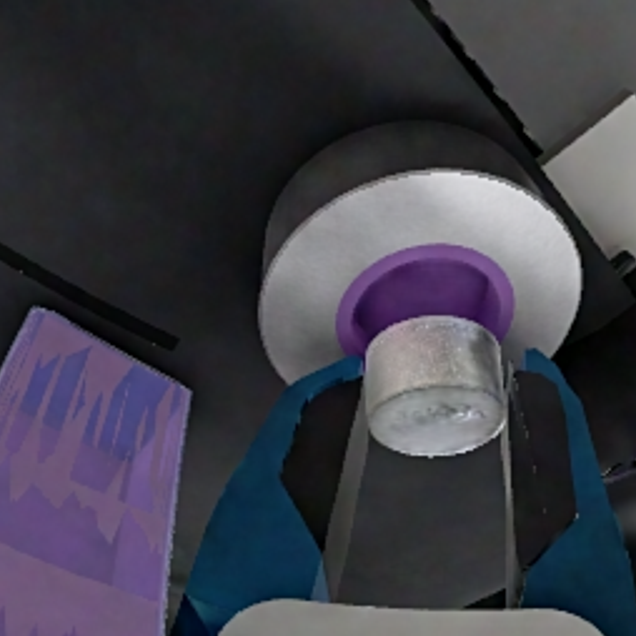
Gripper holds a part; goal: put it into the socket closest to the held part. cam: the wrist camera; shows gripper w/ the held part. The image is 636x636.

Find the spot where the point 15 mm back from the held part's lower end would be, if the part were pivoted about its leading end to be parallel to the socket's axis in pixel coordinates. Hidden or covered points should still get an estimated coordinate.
(443, 395)
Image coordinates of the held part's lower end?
(432, 359)
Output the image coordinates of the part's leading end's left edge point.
(367, 368)
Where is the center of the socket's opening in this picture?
(427, 320)
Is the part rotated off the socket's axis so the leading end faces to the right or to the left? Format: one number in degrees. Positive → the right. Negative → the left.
+9
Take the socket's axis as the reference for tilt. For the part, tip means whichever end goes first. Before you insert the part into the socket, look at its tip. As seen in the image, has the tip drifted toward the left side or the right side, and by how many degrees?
The right side, 9 degrees
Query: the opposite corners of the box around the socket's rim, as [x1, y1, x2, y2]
[351, 258, 500, 374]
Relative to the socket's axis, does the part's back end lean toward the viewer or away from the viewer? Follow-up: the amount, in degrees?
7° away
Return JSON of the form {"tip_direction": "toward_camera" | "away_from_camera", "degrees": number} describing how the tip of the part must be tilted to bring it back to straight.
{"tip_direction": "away_from_camera", "degrees": 7}
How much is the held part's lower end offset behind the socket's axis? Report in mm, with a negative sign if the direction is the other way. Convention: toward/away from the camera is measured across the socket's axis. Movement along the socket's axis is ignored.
+9.2
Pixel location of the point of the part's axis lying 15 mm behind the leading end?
(435, 400)
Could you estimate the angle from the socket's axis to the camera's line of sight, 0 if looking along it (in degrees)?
42
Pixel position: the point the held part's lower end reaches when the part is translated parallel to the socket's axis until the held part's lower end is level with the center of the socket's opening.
(428, 343)
